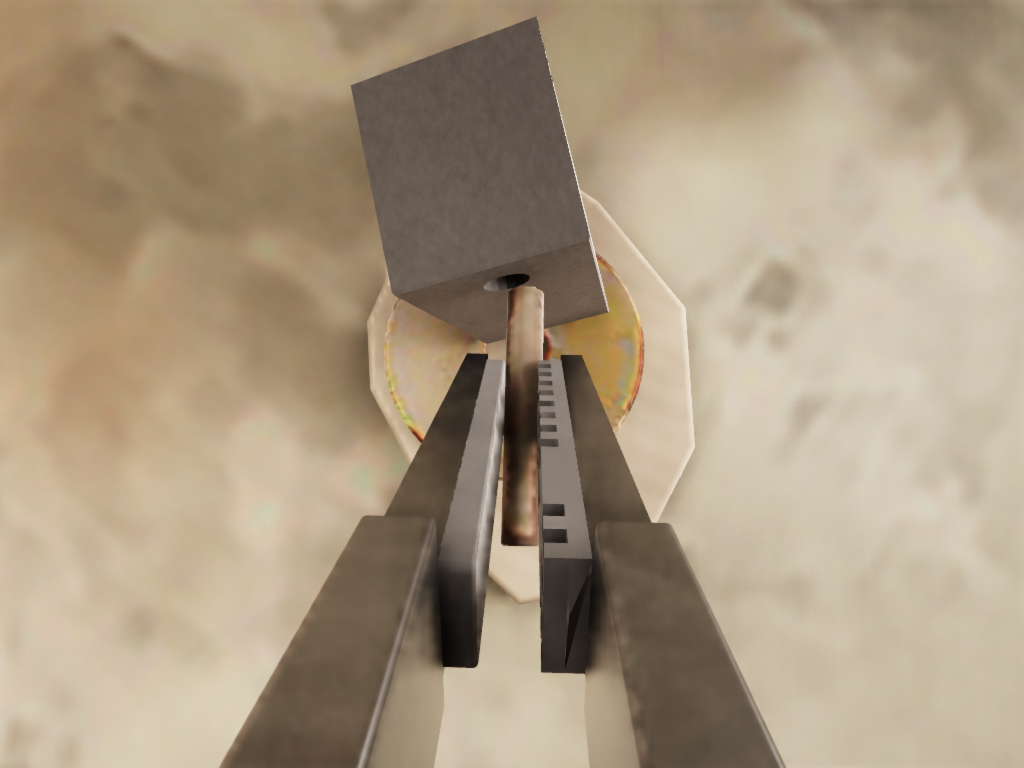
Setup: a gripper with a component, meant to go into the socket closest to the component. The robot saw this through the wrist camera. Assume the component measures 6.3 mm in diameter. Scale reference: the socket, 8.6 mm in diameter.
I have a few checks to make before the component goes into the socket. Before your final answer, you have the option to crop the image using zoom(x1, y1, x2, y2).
zoom(430, 190, 710, 470)
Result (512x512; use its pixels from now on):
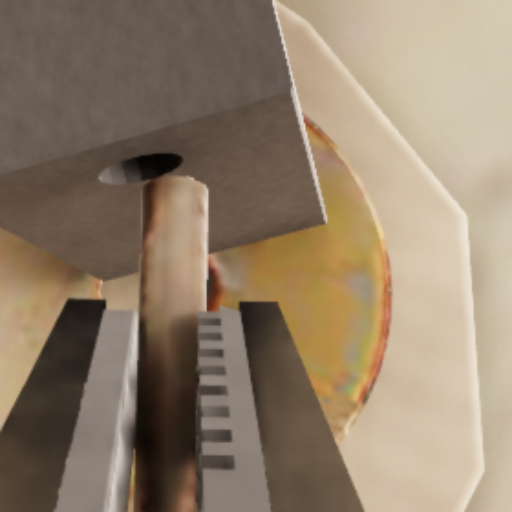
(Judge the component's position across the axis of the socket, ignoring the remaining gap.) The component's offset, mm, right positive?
2.8 mm
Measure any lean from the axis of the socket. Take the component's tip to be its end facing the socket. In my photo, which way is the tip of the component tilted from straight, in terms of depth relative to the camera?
Away from the camera
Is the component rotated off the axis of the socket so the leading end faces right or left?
Right
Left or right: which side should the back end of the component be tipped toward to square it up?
Right
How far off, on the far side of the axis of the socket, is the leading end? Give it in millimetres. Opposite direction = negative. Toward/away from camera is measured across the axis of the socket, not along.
-2.8
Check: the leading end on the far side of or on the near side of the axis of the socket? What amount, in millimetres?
2.8 mm to the near side
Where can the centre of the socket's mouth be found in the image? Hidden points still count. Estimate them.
[141, 169]
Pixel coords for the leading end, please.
[174, 187]
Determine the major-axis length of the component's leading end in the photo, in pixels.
66
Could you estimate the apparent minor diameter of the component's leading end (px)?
27
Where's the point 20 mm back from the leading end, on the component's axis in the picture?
[171, 388]
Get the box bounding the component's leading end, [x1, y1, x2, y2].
[141, 173, 207, 200]
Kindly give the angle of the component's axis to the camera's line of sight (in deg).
66
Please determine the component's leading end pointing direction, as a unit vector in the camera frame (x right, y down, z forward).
[0.02, -0.97, 0.25]
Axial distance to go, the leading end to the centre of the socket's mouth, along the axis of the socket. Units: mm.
3.4 mm
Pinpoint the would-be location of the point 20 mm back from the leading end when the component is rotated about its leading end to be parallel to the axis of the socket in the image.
[220, 388]
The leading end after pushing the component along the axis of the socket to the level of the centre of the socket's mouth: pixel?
[167, 154]
